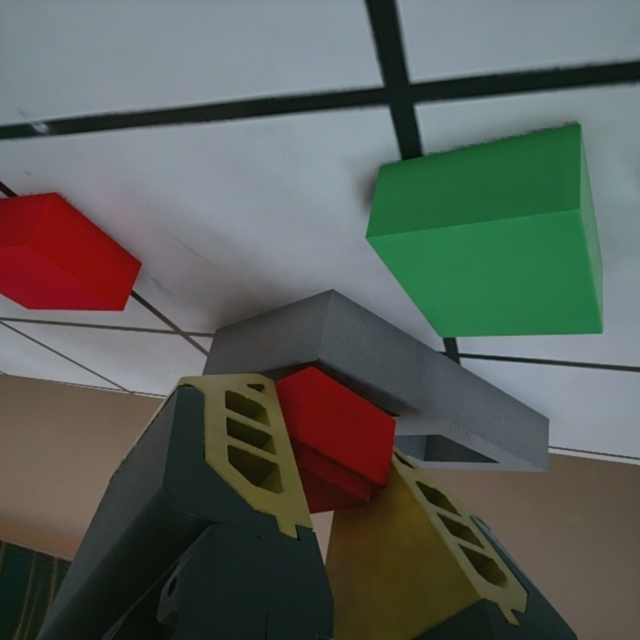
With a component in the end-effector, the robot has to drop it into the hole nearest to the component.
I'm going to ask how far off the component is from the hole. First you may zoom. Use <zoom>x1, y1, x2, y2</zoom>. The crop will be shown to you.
<zoom>120, 200, 490, 570</zoom>
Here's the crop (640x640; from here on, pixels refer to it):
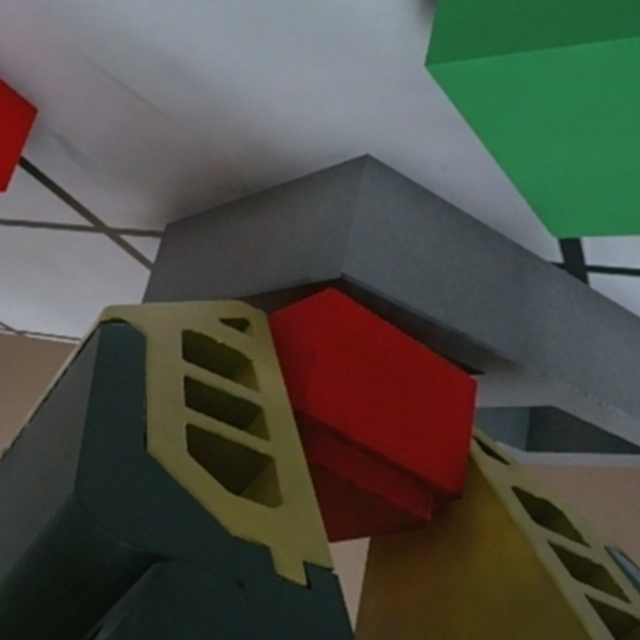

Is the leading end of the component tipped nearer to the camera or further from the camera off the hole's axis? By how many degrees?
13° further

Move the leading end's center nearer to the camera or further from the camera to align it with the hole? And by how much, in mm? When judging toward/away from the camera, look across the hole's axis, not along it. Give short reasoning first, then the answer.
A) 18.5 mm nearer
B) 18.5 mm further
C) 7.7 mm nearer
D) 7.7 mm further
Leading end at (341, 360), hole at (346, 348)
Gap along the axis ≈ 7.1 mm
Pushed straight in, it lands at (350, 319)
Its miss has a component of 28.7 px nearer to the camera
Scale that way ≈ 1.55 px/mm
Offset = 28.7 / 1.55 = 18.5 mm
Answer: B

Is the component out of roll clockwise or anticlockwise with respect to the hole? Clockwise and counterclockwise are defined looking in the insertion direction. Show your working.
Across its leading end, its midline runs from (266, 316) to (409, 401)
Matched to the hole, that would run from (267, 315) to (407, 402)
So it's rolled about 2° anticlockwise
Answer: Anticlockwise

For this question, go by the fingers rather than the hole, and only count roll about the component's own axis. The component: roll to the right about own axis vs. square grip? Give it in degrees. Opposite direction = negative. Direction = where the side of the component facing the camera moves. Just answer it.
8
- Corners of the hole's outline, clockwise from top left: (211, 323), (334, 302), (487, 374), (355, 382)
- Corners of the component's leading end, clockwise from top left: (209, 341), (332, 286), (479, 381), (348, 419)
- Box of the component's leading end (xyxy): [209, 286, 479, 419]
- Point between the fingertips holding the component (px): (329, 375)
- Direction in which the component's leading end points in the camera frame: [0.19, -0.78, 0.59]
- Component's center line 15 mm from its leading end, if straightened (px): (321, 453)
